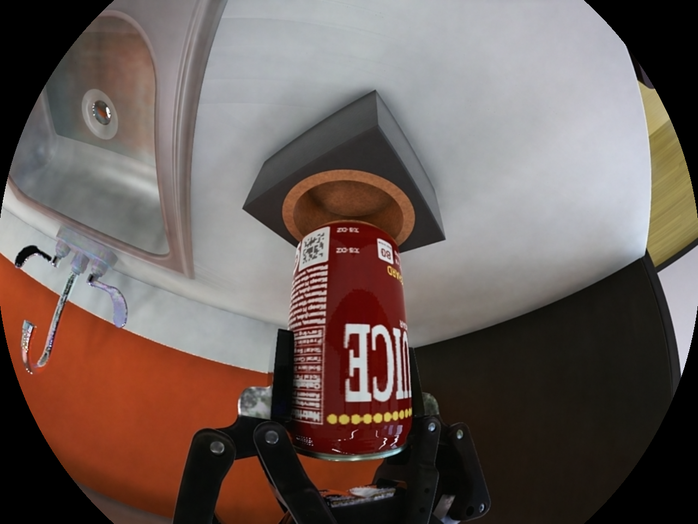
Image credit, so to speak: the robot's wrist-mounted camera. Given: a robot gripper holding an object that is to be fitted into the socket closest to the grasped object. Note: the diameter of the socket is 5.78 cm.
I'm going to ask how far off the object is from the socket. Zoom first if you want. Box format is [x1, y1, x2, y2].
[180, 100, 550, 470]
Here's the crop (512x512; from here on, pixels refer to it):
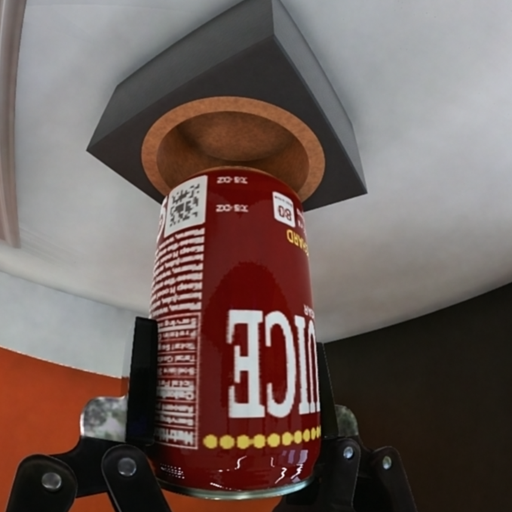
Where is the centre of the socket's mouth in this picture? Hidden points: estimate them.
[232, 170]
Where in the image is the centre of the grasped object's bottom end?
[232, 202]
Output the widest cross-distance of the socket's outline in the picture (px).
153
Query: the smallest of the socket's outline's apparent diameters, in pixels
100
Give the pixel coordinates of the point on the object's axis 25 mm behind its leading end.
[231, 258]
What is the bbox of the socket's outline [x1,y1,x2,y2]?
[156, 111, 309, 212]
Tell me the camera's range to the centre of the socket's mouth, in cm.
12.7 cm
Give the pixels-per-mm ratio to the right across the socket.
2.7
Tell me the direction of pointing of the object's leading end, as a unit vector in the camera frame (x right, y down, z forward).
[0.00, -0.86, 0.50]
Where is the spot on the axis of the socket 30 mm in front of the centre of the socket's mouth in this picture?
[226, 240]
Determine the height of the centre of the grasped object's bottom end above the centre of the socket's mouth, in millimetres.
2.7
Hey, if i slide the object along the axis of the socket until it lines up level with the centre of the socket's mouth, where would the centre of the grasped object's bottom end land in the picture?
[232, 197]
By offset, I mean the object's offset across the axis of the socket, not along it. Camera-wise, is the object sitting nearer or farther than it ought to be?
farther
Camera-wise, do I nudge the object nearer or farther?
nearer
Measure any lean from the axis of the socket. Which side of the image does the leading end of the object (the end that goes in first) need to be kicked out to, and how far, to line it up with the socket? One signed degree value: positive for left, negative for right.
-4°
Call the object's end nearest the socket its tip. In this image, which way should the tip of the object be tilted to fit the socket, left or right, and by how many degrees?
Right, 4 degrees
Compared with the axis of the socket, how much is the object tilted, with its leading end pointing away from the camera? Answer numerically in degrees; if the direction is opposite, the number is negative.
-1
